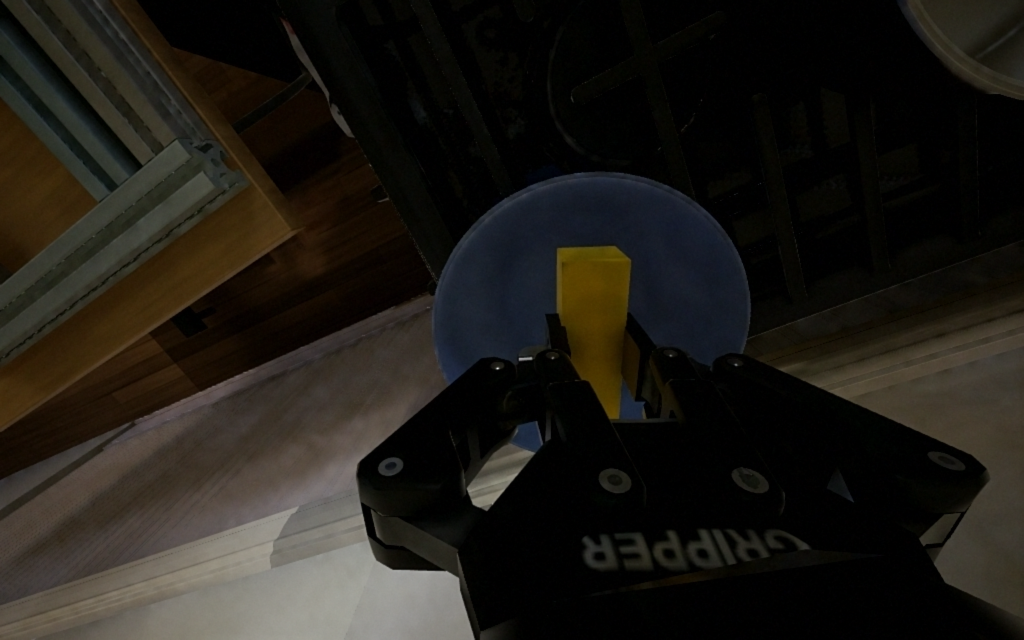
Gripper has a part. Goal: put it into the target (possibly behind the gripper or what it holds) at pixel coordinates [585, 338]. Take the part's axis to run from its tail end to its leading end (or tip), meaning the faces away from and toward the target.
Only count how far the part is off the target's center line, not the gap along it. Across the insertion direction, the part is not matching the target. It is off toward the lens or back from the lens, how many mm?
Toward the lens, 15.0 mm.
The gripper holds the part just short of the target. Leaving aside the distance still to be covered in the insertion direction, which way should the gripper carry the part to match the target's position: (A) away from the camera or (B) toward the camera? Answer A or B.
A
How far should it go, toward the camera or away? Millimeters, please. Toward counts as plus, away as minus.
-15.0 mm
